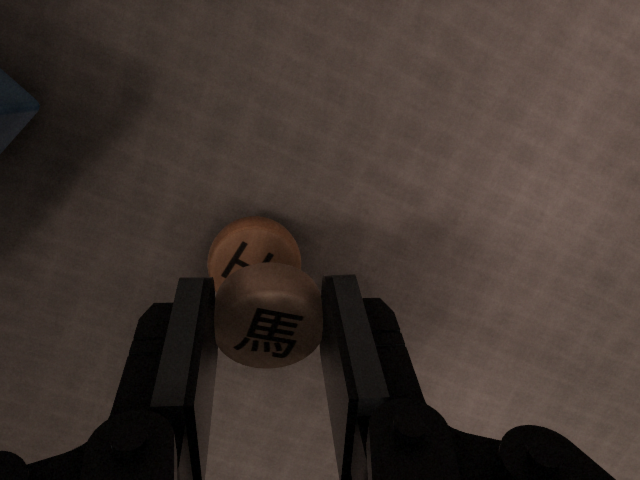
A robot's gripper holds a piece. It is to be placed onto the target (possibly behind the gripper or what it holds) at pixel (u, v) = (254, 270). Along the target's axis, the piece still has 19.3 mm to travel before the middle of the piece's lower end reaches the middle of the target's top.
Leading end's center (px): (268, 300)
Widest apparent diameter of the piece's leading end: 106 px
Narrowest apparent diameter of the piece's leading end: 76 px
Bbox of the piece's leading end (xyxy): [215, 260, 320, 336]
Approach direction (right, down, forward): [-0.11, -0.34, 0.93]
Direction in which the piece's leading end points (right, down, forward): [-0.09, -0.61, 0.79]
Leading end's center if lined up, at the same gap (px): (255, 303)
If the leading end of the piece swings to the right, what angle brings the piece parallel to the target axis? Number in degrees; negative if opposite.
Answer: -1
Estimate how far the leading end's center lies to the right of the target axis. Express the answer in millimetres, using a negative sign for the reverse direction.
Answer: +3.1
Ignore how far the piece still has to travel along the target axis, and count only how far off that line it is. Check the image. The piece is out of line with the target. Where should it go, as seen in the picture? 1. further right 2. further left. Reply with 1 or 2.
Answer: 2
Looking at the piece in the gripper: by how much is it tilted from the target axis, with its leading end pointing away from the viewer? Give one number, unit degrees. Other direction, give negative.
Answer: -18
